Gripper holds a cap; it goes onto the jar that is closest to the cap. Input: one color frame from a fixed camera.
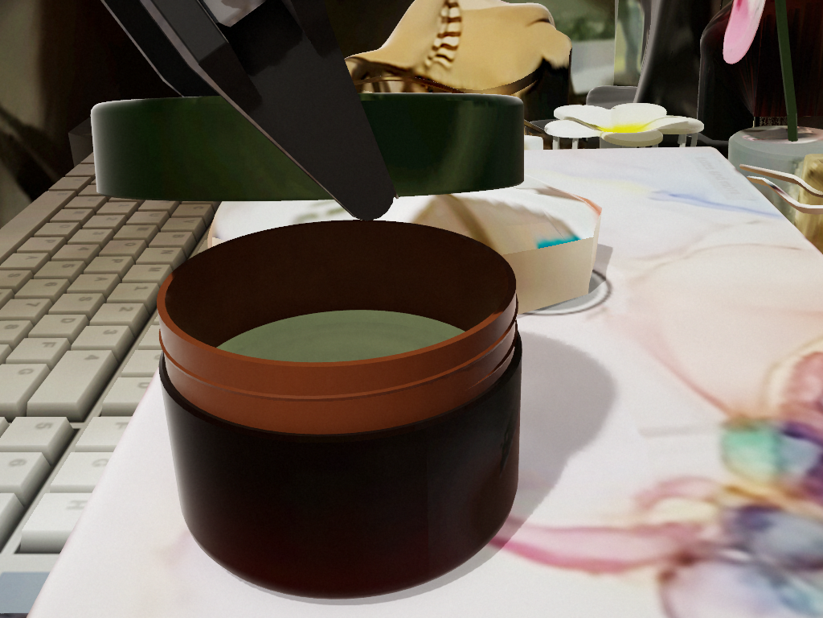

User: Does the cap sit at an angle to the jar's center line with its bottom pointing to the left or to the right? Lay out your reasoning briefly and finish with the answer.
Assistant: Bottom at (315, 185)
10 mm back along its center line: (313, 133)
If it were straight, that would be at (311, 135)
The difference has a component of 1.6 px to the right
At about 5.24 px/mm, that's 1.6 / 5.24 = 0.3 mm
Its rear end leans asin(0.3 / 10) = 2° that way, so its bottom points to the left
Final answer: left
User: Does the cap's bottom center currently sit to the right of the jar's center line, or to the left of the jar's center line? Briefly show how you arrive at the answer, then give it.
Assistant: Bottom at (315, 185), jar at (338, 280)
Gap along the axis ≈ 20.9 mm
Pushed straight on, it lands at (322, 283)
Its miss has a component of 16.4 px to the left
Scale that way ≈ 4.89 px/mm
Offset = 16.4 / 4.89 = 3.4 mm
Final answer: left
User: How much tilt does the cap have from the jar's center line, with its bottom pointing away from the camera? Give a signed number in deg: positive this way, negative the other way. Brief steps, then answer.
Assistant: If it were straight, the cap would be seen about 72° from end-on
It's seen about 87° from end-on
Its rear end leans 87 - 72 = 15° further from the camera, so its bottom points nearer to the camera
Final answer: -15
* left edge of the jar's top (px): (156, 292)
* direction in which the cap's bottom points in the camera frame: [0.02, 0.98, 0.19]
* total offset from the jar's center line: 3.5 mm
